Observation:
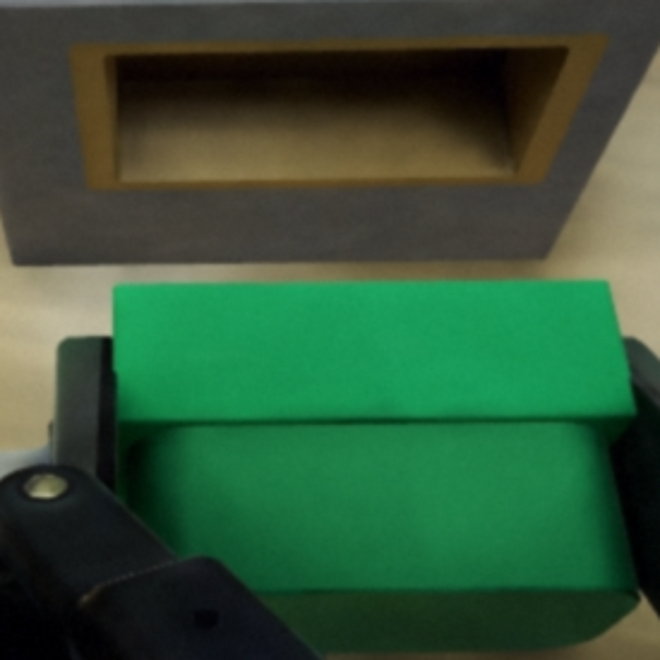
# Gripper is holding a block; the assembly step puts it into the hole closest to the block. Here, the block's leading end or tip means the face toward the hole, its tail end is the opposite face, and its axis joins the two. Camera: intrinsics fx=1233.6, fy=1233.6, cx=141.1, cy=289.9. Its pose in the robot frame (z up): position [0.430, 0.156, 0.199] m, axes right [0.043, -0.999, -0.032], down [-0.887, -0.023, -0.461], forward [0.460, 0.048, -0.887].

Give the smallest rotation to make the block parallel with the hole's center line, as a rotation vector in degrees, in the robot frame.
[0, -3, -1]
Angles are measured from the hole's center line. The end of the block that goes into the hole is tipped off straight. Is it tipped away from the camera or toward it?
away
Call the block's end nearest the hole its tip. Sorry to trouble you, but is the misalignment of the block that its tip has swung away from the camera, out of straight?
Yes
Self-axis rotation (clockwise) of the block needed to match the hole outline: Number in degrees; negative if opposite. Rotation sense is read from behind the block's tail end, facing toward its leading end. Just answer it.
-3
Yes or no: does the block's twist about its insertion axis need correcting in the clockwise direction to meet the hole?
No
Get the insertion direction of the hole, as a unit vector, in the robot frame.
[1.00, 0.04, 0.00]
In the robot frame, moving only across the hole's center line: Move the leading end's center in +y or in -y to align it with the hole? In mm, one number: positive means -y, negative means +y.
-0.3
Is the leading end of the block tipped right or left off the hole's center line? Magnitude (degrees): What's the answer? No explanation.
left, 2°
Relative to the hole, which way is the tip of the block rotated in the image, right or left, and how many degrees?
Left, 2 degrees
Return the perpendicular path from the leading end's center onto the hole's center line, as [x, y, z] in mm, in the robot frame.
[0.0, 0.3, 0.0]
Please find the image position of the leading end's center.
(343, 338)
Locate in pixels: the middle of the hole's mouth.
(324, 119)
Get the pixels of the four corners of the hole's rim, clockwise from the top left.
(102, 54), (572, 46), (515, 176), (115, 182)
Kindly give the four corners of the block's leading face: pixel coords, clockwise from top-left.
(112, 282), (610, 278), (539, 386), (114, 390)
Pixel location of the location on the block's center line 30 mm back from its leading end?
(367, 552)
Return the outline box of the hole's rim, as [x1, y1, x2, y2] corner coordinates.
[102, 46, 572, 182]
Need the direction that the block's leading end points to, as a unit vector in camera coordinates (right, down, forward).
[-0.02, -0.86, 0.50]
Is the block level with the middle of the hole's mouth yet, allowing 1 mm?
no
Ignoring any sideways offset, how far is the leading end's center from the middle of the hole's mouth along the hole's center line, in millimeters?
36.4 mm
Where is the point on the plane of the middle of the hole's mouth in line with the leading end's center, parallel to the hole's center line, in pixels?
(326, 119)
